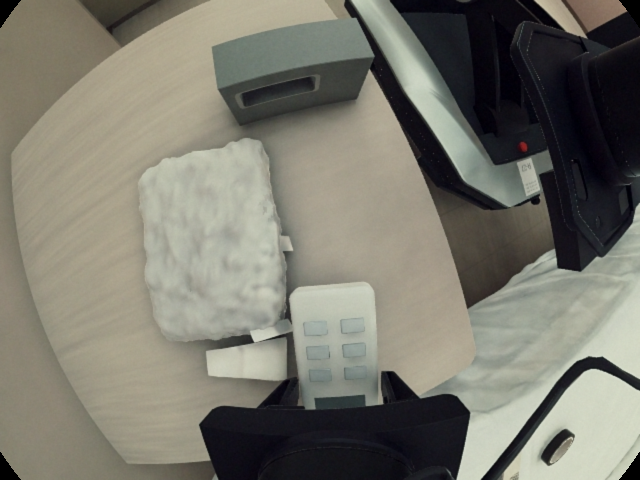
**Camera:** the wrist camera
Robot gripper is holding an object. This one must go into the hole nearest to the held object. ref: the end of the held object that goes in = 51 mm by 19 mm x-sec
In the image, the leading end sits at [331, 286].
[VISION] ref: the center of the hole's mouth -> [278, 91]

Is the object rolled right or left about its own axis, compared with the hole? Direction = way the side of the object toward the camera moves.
Left

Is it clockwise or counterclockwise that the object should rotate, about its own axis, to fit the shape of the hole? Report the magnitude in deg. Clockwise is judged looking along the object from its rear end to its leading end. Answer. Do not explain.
Clockwise, 6°

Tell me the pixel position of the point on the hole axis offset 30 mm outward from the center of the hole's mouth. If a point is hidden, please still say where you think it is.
[288, 127]

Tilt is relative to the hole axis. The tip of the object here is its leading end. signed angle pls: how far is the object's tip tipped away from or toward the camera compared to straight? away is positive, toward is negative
+4°

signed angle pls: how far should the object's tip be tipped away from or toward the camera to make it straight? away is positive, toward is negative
-4°

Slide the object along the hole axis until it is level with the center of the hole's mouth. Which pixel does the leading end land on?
[277, 86]

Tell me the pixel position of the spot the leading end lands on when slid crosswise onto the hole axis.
[329, 284]

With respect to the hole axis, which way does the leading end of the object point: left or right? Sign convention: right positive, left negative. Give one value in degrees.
10

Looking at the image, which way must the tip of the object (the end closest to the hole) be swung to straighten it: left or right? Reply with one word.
left

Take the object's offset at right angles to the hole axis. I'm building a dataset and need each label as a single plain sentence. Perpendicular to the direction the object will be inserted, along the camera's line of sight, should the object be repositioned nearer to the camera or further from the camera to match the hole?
It should be repositioned further from the camera.

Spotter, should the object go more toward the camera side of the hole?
No

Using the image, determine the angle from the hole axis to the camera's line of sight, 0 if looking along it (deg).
59°

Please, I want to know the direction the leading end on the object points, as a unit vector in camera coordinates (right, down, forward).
[-0.09, -1.00, 0.02]

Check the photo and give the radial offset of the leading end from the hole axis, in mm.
6.3 mm
